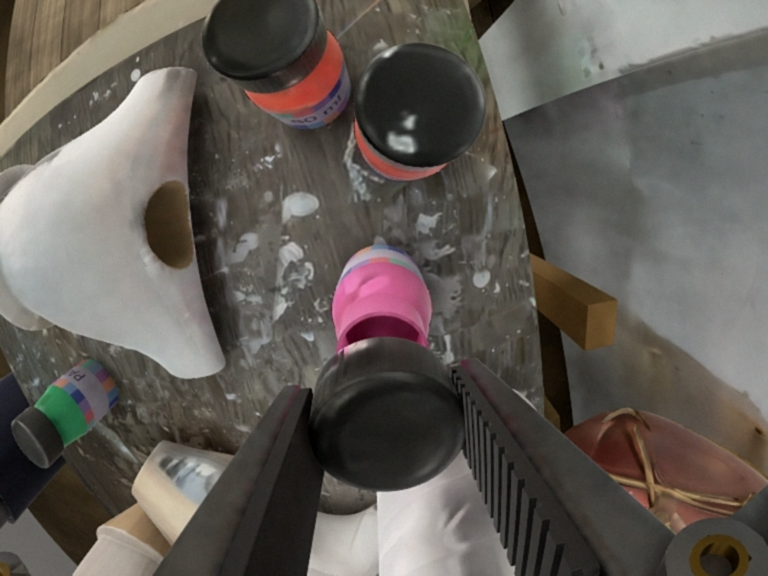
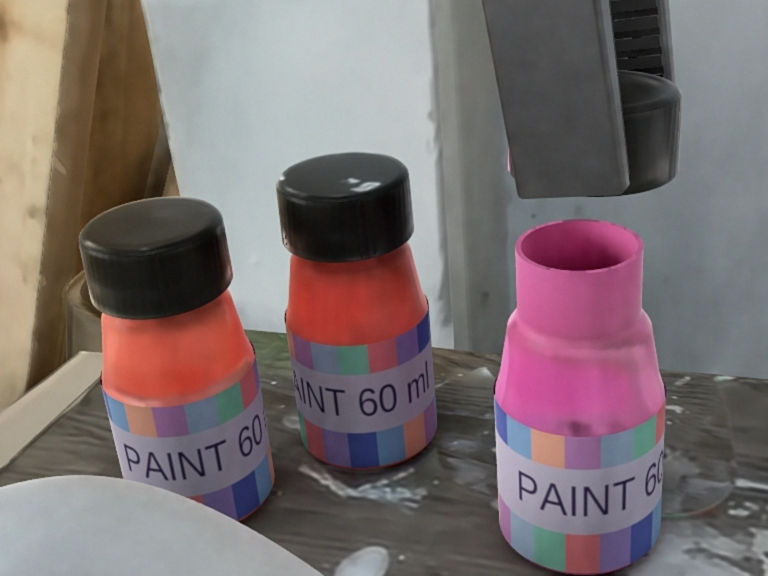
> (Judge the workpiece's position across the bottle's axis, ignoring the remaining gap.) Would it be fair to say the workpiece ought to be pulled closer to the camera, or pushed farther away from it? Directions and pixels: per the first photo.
pulled
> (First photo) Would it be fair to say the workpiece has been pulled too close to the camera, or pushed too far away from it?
pushed
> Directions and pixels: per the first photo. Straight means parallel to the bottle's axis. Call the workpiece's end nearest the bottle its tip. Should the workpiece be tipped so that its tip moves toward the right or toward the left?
Its tip should move toward the right.
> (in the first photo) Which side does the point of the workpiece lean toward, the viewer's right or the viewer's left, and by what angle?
The viewer's left, 3.1°
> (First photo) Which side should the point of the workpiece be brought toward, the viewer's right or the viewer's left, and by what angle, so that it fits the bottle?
The viewer's right, 3.1°
